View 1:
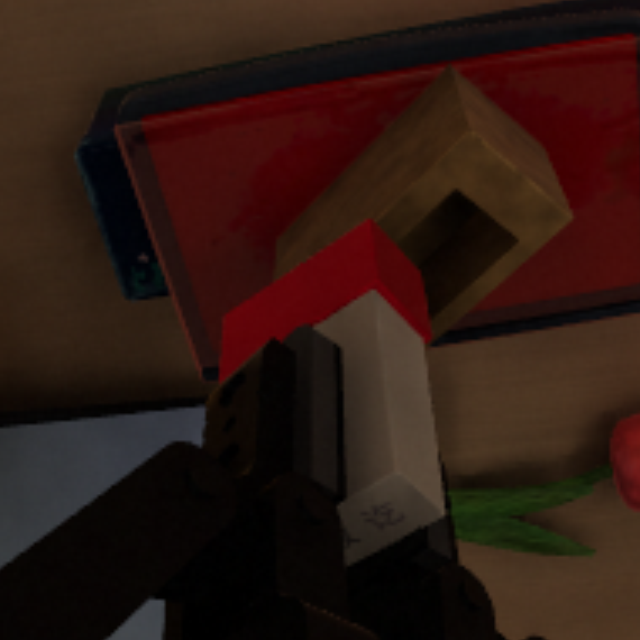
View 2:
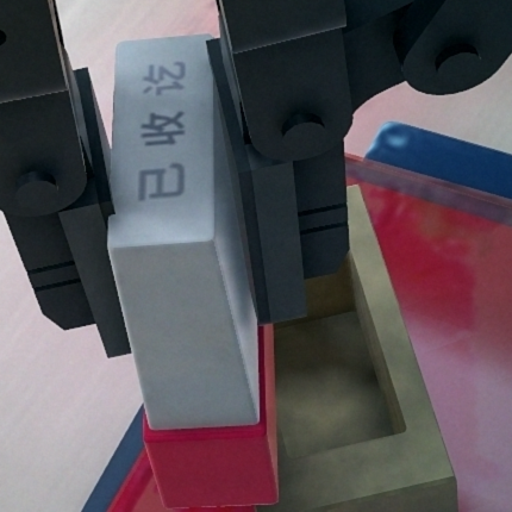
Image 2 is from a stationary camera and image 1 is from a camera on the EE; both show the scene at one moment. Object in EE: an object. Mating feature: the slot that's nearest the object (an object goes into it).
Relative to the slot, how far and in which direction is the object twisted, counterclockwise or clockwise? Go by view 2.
It's twisted 11° clockwise.

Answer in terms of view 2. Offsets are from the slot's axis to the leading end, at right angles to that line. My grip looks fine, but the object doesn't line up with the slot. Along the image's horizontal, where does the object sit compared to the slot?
To the left of it.

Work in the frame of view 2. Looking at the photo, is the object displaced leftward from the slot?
Yes

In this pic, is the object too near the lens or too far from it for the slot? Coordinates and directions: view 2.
Too near
